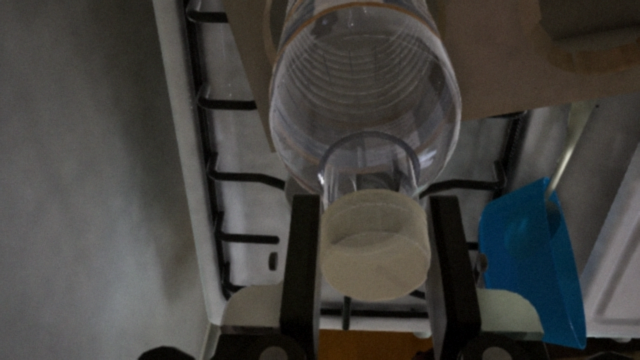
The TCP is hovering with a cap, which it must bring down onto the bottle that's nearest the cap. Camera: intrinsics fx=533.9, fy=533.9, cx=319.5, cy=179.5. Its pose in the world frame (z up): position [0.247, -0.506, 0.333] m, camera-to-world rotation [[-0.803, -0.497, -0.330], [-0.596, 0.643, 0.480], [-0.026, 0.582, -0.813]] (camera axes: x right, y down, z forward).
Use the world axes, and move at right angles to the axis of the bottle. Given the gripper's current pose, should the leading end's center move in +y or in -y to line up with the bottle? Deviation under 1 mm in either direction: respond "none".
-y
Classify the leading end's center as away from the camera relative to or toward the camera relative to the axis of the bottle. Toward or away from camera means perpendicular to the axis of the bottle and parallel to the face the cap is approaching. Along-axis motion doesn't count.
Away
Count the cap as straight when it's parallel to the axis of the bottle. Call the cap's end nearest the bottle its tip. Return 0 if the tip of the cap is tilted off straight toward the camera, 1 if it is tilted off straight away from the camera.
0
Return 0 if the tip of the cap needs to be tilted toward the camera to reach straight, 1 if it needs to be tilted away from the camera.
1
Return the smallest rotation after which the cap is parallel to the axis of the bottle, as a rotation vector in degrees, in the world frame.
[5, 3, 0]
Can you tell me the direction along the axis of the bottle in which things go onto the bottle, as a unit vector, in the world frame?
[0.00, 0.00, -1.00]
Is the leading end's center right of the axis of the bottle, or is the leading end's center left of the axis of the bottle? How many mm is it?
Right, 0.1 mm
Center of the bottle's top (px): (370, 200)
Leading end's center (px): (373, 228)
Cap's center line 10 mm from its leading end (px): (375, 258)
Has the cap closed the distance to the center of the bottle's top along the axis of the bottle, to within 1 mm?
No
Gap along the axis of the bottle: 6.5 mm
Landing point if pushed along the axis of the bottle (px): (372, 212)
